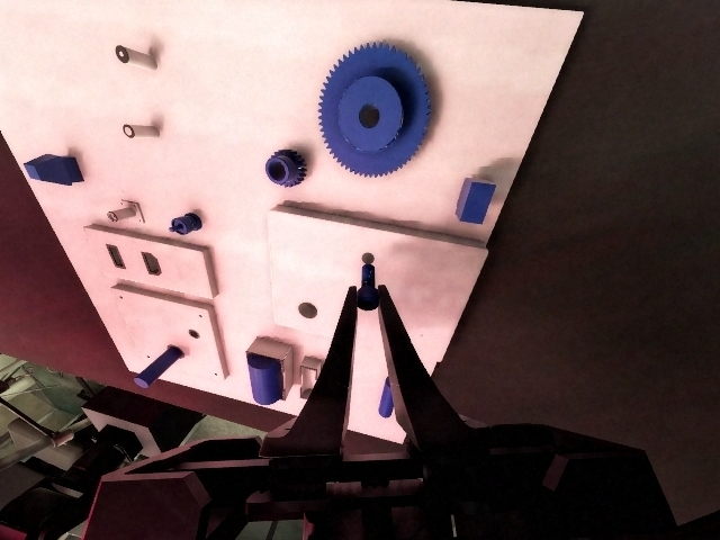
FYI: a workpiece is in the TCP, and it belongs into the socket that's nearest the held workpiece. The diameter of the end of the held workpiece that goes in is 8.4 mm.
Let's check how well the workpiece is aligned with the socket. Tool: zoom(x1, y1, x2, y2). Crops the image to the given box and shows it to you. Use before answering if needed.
zoom(300, 220, 420, 340)
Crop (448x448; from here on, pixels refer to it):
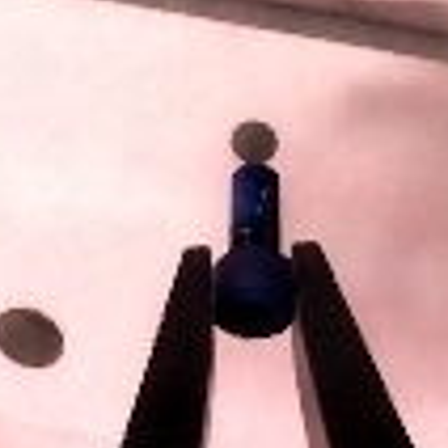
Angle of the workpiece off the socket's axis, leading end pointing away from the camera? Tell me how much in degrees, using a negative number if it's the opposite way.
-14
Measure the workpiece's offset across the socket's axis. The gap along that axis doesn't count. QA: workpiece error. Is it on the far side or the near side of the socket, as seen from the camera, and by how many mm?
Near side, 2.7 mm
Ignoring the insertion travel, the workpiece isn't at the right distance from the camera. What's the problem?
It's too close to the camera.
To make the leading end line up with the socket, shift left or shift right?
Left
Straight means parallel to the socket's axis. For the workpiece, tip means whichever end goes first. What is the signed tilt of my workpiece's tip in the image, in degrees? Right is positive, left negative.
-12°
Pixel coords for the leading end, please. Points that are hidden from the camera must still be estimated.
[255, 178]
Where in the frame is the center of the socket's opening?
[254, 142]
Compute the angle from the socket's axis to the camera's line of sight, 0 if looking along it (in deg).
27
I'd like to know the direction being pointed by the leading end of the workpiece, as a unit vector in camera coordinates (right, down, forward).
[0.03, -0.70, 0.71]
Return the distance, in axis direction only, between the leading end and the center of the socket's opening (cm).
1.81
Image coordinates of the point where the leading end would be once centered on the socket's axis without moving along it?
[238, 187]
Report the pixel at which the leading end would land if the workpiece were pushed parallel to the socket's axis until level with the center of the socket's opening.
[269, 134]
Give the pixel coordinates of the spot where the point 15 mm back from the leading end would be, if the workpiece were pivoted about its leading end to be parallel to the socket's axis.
[240, 223]
